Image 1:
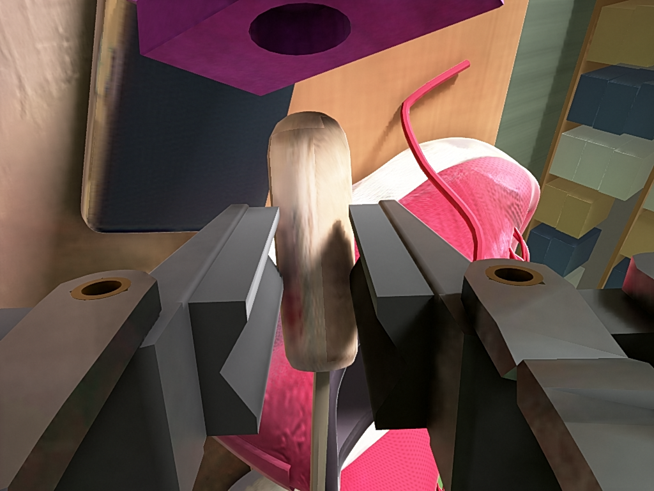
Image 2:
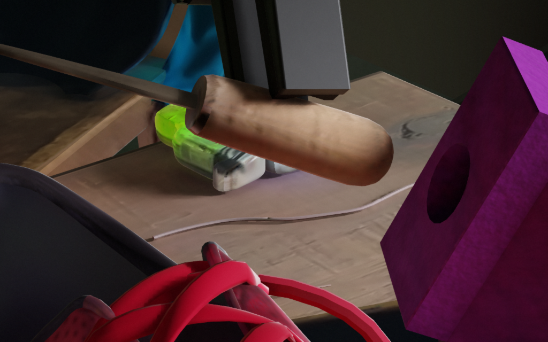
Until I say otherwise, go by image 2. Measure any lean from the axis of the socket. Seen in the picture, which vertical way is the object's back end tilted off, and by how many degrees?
Down, 2°
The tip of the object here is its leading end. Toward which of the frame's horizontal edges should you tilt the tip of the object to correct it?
Toward the bottom edge
